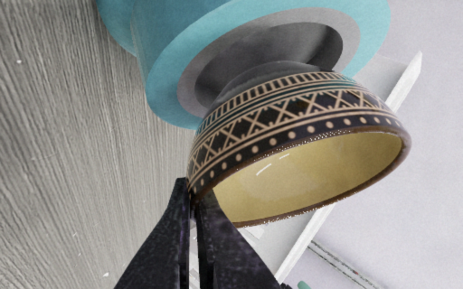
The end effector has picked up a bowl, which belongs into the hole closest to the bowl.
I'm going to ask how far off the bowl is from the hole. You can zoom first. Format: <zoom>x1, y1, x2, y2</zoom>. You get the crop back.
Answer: <zoom>80, 0, 360, 280</zoom>
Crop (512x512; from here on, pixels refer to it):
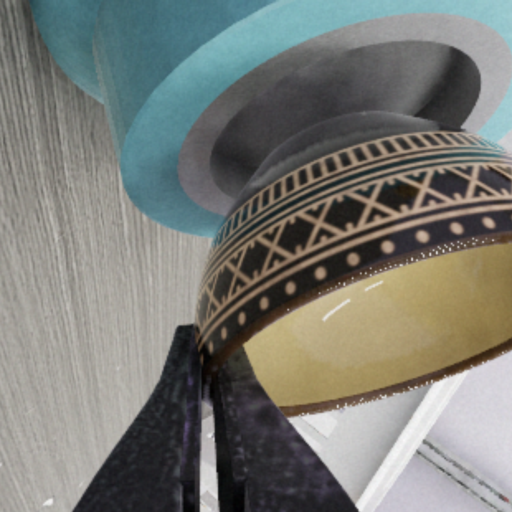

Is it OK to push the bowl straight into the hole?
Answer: No. Tilt the bowl's rear end 6° away from the camera, pivoting on its leading end. Shift the bowl 6 mm right and 10 mm towards the camera. Then push it straight in.

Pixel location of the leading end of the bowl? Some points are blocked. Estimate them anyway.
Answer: (337, 168)

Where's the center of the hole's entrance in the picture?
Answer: (345, 137)

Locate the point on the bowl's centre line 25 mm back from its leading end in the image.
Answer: (362, 236)

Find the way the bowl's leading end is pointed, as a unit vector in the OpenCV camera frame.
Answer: [-0.26, -0.86, 0.44]

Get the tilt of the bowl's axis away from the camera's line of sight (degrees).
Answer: 58

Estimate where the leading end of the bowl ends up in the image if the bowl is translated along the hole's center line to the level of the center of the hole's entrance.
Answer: (333, 158)

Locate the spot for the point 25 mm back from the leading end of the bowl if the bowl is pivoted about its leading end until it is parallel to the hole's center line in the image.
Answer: (362, 239)
